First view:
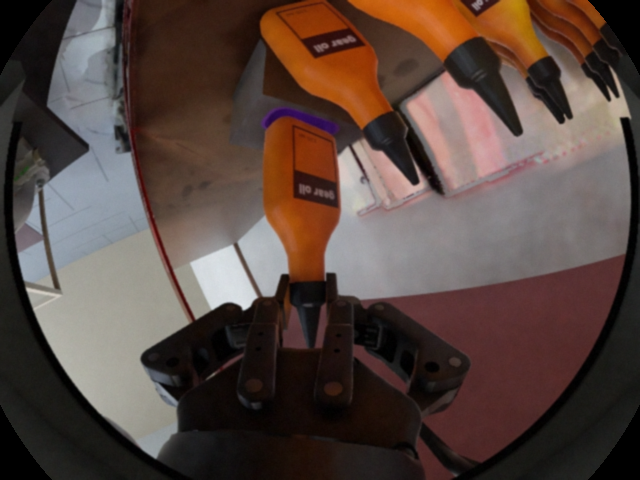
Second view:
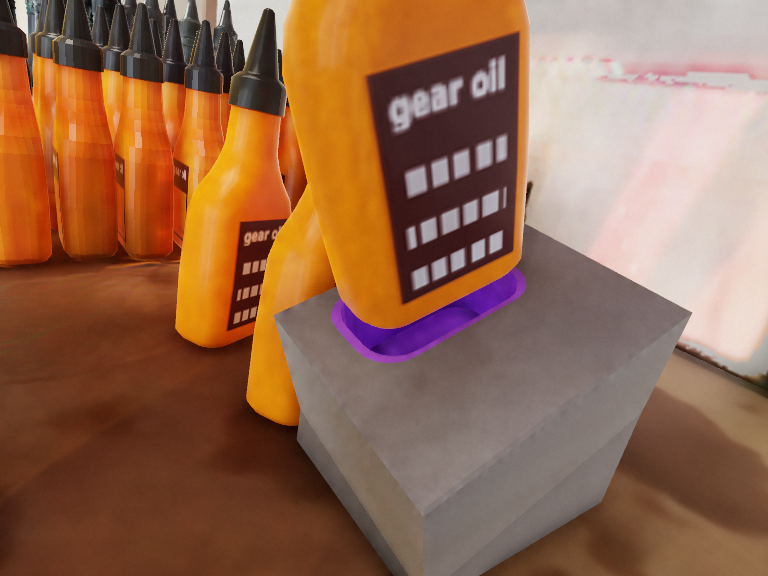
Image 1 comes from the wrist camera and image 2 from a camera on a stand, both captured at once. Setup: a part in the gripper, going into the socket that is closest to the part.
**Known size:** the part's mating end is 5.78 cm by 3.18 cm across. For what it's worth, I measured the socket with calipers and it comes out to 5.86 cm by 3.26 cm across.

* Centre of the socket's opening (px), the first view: [301, 126]
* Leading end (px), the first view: [301, 133]
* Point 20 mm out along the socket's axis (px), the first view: [302, 147]
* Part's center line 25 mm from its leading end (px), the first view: [302, 159]
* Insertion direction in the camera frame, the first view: [-0.06, -0.99, 0.12]
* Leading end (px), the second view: [431, 279]
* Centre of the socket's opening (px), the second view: [431, 295]
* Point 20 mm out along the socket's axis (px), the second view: [431, 243]
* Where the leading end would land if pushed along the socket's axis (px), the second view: [431, 296]
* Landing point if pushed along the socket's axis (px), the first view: [300, 126]
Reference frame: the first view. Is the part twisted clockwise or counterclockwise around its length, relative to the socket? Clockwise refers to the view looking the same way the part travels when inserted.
Clockwise
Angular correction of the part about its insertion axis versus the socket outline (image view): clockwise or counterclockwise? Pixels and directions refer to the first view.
counterclockwise
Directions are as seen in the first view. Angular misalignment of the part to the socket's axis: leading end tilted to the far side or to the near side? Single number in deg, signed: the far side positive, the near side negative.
5.5
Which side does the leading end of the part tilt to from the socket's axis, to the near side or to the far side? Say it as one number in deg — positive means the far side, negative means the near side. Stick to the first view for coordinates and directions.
5.5
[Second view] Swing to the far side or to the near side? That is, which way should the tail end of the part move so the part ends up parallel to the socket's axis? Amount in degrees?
1.5° to the near side
